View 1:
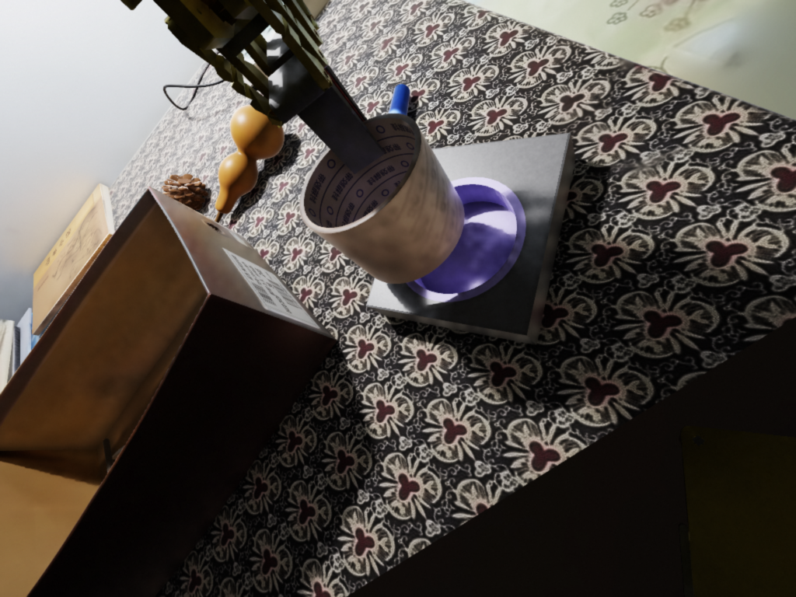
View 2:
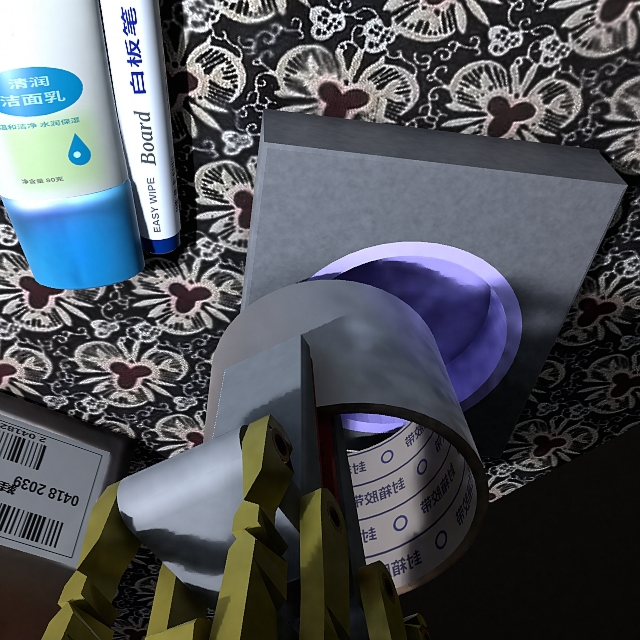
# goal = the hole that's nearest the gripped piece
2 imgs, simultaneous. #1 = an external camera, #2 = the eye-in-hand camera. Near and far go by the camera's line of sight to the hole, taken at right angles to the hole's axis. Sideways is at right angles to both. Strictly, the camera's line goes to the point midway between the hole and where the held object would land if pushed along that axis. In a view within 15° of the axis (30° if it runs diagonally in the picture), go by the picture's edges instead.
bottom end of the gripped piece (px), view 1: (409, 230)
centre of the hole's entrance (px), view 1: (455, 237)
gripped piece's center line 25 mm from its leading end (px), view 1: (390, 209)
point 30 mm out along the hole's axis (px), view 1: (436, 215)
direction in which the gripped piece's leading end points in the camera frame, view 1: [0.50, 0.39, 0.77]
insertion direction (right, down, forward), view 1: [0.51, 0.30, 0.81]
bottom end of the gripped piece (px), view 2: (327, 378)
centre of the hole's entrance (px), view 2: (397, 348)
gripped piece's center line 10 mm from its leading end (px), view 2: (329, 397)
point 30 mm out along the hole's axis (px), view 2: (412, 406)
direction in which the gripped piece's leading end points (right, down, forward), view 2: [-0.06, -0.54, 0.84]
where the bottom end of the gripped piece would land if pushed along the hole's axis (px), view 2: (323, 349)
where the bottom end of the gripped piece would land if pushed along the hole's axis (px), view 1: (419, 240)

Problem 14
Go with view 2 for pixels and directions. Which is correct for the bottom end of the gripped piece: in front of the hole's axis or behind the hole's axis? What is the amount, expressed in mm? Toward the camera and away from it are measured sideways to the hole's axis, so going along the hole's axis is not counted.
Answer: 5.4 mm in front

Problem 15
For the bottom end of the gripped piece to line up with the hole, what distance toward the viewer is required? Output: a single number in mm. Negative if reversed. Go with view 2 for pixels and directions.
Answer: -5.4

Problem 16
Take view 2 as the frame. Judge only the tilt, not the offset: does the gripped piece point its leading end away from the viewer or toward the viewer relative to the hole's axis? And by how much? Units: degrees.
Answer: 5 deg away

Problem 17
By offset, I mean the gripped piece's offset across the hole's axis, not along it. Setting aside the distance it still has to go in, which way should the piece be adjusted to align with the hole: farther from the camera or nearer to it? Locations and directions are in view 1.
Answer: Nearer

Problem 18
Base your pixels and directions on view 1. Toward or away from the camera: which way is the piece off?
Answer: Away from the camera

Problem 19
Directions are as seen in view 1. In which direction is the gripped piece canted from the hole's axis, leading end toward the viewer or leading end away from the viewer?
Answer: toward
